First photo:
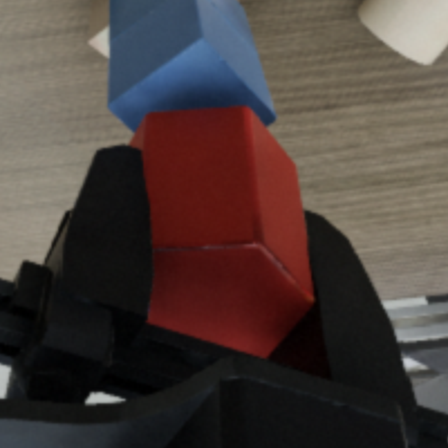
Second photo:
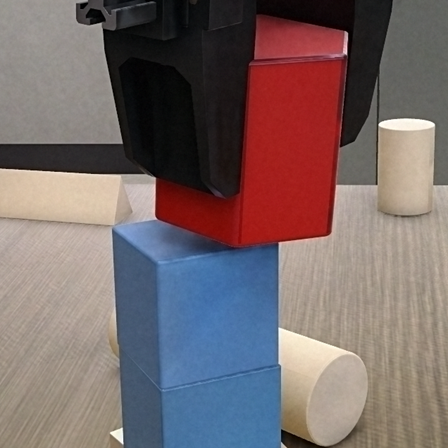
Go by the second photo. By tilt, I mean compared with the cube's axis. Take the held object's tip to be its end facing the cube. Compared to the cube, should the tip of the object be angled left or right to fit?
Right.
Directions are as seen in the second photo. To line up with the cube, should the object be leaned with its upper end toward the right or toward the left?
Its upper end should be leaned toward the left.
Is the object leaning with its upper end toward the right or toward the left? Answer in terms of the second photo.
Its upper end is leaning toward the right.
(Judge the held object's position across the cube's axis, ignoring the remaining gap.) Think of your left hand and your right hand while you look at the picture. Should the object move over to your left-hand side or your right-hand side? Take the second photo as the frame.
It should move over to the left-hand side.
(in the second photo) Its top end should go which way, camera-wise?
Away from the camera.
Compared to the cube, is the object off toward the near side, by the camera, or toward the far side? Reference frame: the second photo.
Toward the near side, 1.0 mm.
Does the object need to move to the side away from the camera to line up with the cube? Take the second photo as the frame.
Yes
